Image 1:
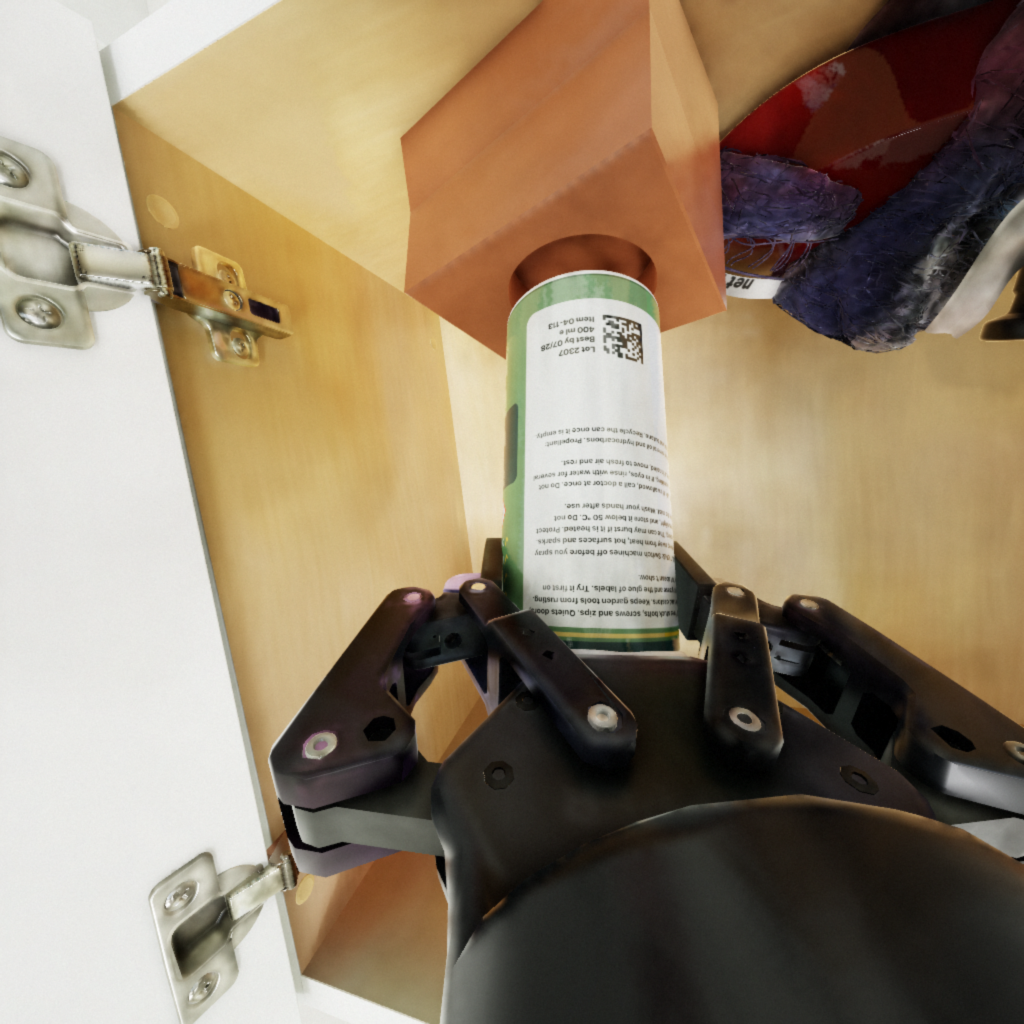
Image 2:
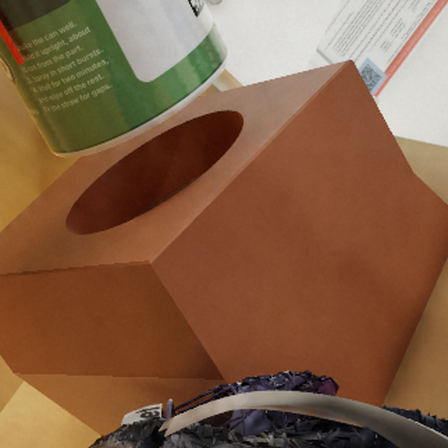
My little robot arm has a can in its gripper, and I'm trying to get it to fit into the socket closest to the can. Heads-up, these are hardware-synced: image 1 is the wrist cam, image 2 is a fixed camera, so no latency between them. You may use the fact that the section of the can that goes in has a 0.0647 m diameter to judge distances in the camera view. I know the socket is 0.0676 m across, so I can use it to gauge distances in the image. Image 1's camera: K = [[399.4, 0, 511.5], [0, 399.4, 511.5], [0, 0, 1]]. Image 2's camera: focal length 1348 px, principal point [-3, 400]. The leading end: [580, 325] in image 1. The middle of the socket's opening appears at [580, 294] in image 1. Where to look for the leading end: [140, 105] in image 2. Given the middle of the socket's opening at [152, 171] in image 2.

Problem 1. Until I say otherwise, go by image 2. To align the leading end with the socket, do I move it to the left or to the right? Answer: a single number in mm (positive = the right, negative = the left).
-8.1
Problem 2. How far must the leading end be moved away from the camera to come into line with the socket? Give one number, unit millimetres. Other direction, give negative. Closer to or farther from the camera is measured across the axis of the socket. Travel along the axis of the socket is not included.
-0.5
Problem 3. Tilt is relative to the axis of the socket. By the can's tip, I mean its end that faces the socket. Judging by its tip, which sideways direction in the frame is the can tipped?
Left
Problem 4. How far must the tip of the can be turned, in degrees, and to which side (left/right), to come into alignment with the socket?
3 degrees, right
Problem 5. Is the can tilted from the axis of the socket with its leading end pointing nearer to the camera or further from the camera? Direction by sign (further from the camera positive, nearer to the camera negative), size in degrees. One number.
1
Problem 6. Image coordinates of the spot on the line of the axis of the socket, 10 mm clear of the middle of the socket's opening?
[136, 146]
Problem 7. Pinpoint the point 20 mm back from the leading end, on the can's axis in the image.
[111, 51]
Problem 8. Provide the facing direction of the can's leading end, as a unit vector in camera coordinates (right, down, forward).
[0.50, 0.77, 0.39]
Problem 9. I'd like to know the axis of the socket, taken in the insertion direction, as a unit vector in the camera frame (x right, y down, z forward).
[0.55, 0.75, 0.36]
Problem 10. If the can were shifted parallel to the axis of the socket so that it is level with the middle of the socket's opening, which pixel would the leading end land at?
[173, 157]
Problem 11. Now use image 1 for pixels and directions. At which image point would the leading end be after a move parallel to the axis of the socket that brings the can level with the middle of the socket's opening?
[581, 281]
